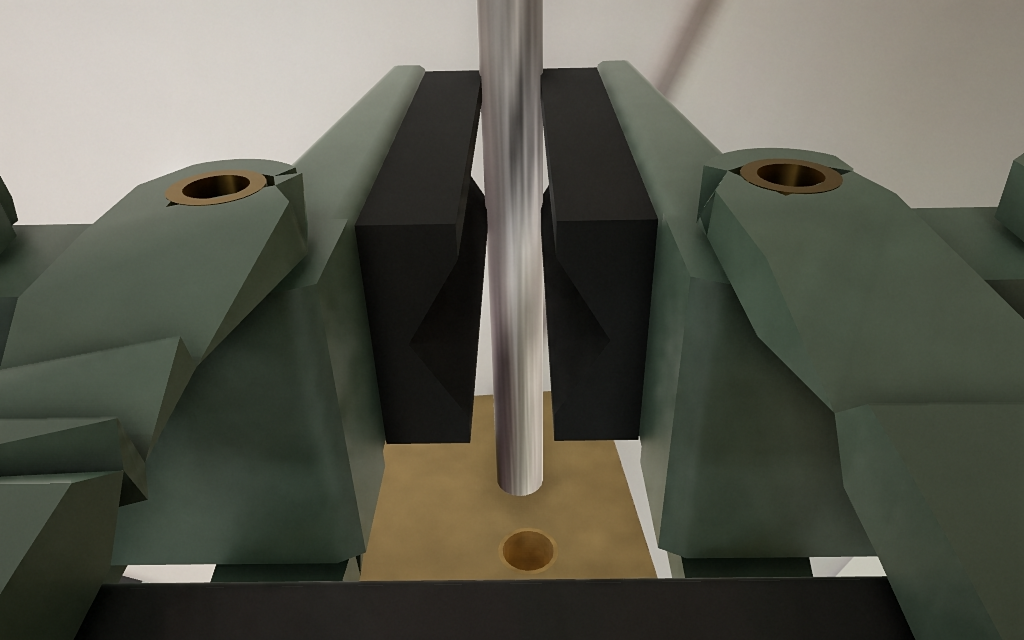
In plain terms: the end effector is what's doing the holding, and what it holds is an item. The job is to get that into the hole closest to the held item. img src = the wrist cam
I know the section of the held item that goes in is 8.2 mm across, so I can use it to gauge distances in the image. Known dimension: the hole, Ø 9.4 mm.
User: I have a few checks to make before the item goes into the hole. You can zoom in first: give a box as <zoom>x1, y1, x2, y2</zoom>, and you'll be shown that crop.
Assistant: <zoom>360, 350, 650, 640</zoom>
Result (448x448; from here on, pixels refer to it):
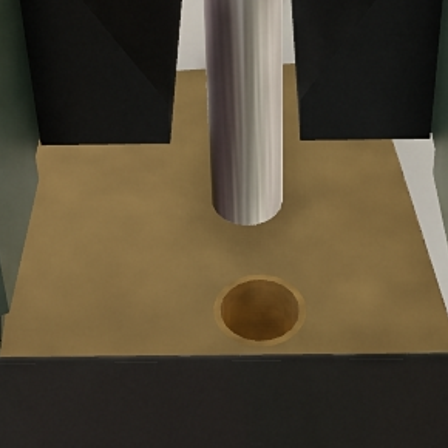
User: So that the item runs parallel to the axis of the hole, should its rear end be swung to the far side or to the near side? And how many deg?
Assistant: Far side, 1 degree
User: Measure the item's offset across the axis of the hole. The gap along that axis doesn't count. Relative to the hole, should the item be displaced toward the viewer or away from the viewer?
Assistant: Toward the viewer
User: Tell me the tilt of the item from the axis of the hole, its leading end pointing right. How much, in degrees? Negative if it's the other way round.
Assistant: 0
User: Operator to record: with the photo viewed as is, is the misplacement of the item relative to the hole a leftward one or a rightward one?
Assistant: Leftward
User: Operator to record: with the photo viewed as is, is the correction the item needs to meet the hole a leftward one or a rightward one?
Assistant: Rightward
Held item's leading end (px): [247, 202]
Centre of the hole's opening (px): [259, 309]
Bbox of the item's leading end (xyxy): [211, 177, 282, 227]
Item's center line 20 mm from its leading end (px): [244, 62]
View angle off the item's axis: 47 degrees
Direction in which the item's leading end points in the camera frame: [0.02, 0.86, 0.51]
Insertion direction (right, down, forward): [0.01, 0.86, 0.51]
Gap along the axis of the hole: 13.7 mm
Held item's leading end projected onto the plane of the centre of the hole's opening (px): [248, 286]
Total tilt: 1 degree
